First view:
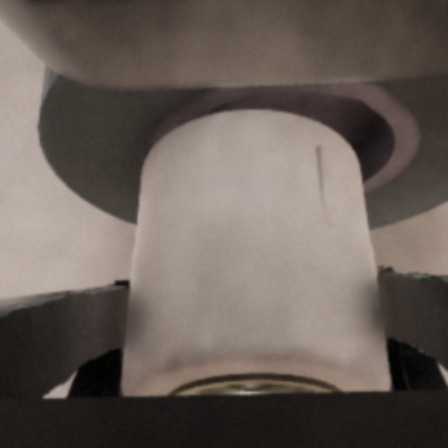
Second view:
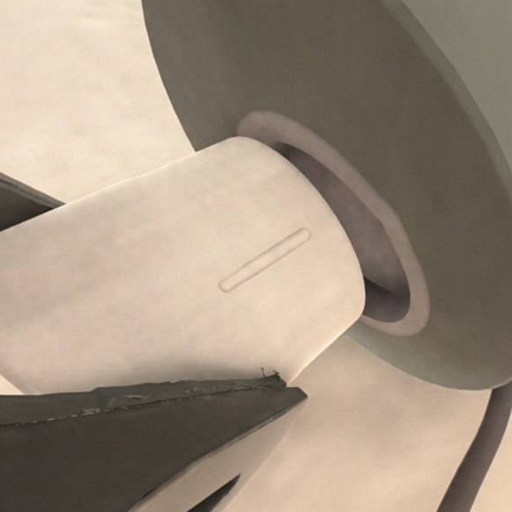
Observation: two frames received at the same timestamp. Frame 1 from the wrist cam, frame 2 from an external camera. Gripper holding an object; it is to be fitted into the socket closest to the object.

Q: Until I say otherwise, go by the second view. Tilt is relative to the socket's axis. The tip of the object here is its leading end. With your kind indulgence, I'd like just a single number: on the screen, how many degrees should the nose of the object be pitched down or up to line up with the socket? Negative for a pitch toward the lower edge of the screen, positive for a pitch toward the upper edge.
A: +5°
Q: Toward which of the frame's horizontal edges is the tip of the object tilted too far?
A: Toward the bottom edge
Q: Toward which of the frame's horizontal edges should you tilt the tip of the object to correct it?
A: Toward the top edge
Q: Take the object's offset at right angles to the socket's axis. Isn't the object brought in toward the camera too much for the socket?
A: No
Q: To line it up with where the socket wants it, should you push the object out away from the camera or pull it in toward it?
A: Pull in
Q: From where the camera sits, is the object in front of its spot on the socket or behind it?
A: behind
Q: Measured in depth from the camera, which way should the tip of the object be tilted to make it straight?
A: Toward the camera
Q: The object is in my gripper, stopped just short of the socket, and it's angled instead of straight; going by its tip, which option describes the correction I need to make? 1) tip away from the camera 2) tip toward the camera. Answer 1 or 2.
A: 2
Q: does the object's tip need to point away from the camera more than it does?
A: no
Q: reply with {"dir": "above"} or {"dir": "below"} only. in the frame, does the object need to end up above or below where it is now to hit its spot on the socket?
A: {"dir": "below"}
